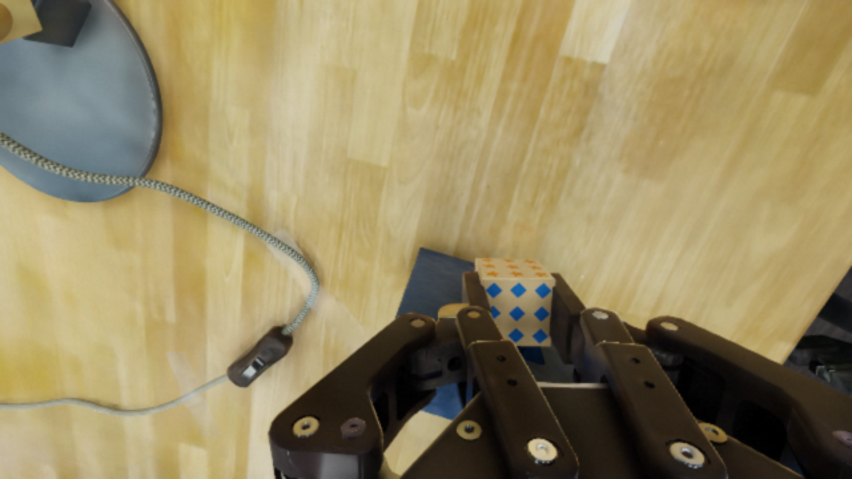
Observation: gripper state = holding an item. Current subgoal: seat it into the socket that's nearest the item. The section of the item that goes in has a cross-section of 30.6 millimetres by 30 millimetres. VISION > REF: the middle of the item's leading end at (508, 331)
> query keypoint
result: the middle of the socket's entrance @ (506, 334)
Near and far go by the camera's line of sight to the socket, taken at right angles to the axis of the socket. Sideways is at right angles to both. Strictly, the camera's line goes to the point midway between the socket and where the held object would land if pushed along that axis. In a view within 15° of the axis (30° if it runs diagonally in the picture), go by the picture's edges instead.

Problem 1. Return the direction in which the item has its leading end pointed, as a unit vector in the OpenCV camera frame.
[-0.03, 0.98, 0.22]
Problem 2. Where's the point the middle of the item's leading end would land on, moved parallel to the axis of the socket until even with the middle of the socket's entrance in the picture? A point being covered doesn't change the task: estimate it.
(504, 340)
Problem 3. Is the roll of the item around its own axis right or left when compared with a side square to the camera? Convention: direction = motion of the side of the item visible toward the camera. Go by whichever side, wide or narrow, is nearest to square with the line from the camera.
right
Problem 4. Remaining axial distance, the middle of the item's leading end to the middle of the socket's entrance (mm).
5 mm
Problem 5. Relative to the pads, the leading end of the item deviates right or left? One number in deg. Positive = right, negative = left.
-1.6
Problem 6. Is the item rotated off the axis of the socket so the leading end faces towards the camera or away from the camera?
towards
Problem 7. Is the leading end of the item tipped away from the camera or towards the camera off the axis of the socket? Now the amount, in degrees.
2.9° towards
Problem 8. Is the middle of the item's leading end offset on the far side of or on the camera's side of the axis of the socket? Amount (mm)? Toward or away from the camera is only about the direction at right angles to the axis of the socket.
6 mm to the camera's side
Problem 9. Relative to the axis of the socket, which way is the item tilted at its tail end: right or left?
left
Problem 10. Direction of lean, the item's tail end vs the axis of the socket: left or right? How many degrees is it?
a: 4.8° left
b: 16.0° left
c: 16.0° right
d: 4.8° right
b
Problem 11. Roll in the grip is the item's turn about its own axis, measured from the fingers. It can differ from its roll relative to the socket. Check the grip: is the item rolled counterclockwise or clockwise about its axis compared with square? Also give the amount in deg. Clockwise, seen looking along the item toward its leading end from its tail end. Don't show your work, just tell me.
0.5° counterclockwise
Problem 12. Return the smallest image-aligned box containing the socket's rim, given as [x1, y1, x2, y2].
[473, 307, 546, 366]
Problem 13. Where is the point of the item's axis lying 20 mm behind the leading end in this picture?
(511, 290)
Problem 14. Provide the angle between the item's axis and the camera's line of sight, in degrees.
64.6
